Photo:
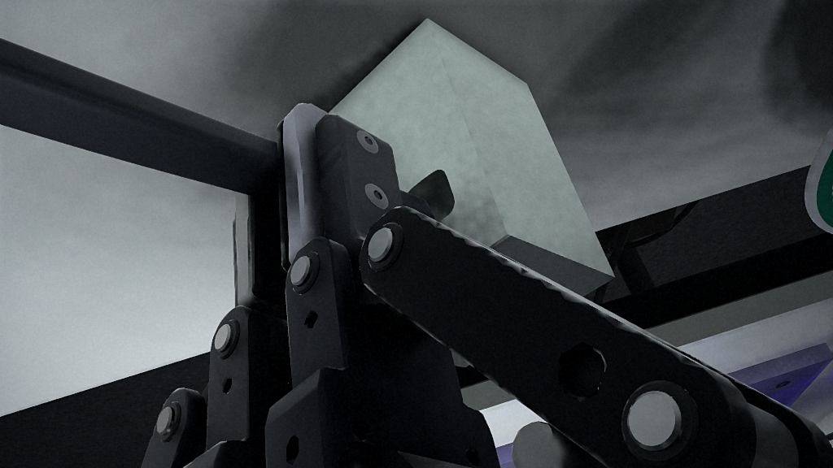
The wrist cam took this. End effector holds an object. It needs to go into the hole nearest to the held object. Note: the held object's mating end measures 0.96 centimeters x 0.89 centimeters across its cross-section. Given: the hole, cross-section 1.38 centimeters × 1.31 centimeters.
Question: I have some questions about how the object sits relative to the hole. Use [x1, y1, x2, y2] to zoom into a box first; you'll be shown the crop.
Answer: [290, 130, 470, 310]
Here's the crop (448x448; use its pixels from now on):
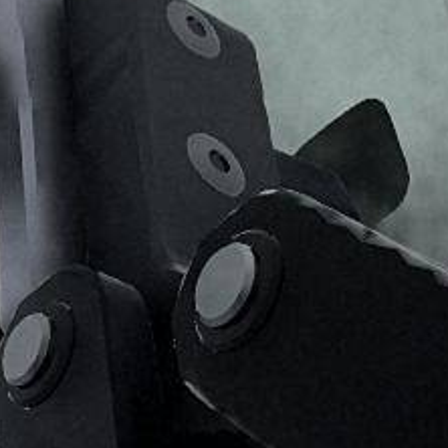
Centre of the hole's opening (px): (345, 177)
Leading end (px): (322, 226)
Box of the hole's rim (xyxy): [286, 98, 408, 258]
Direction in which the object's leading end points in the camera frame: [0.69, 0.21, 0.69]
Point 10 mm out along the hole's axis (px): (272, 147)
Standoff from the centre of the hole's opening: 1.2 mm
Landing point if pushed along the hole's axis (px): (331, 229)

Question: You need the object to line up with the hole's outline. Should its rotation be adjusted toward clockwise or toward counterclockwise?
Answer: It should be adjusted toward clockwise.

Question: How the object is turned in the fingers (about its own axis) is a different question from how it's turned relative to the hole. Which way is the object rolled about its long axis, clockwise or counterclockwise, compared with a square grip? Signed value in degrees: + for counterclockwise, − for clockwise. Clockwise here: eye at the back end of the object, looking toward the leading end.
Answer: 8.0

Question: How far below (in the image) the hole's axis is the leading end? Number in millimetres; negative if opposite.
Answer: 5.1

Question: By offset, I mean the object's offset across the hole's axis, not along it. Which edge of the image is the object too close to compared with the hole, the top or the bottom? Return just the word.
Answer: bottom
